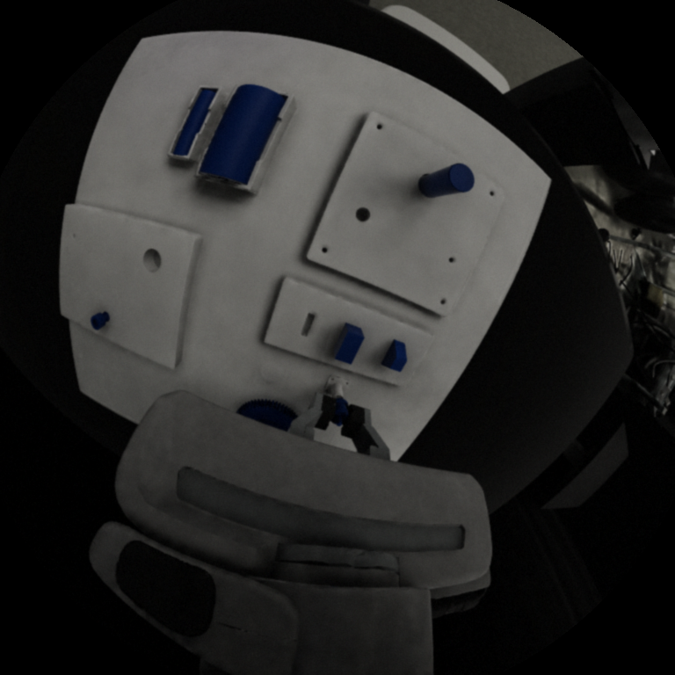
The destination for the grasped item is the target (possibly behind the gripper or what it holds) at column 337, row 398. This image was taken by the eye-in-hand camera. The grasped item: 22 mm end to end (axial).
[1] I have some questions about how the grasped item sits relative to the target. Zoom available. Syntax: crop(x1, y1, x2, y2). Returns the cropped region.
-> crop(300, 360, 400, 460)
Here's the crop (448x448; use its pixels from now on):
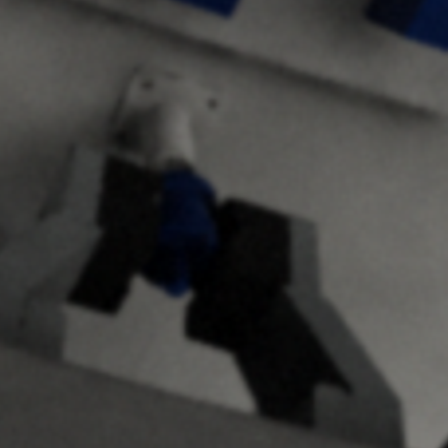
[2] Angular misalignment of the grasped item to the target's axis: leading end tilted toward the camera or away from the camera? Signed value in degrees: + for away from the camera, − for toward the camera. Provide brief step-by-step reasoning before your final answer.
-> If it were straight, the grasped item would be seen about 40° from end-on
It's seen about 36° from end-on
Its back end leans 40 - 36 = 4° toward the camera, so its leading end points away from the camera
Final answer: 4
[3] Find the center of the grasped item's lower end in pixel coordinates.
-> (175, 202)
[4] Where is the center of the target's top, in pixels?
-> (170, 171)
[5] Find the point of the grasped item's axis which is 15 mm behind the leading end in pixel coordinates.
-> (176, 261)
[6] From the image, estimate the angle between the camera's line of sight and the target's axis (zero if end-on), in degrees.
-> 38°
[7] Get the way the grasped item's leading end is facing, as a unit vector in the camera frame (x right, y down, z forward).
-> [-0.01, -0.35, 0.94]
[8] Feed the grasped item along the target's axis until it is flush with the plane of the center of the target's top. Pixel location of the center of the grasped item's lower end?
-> (170, 161)
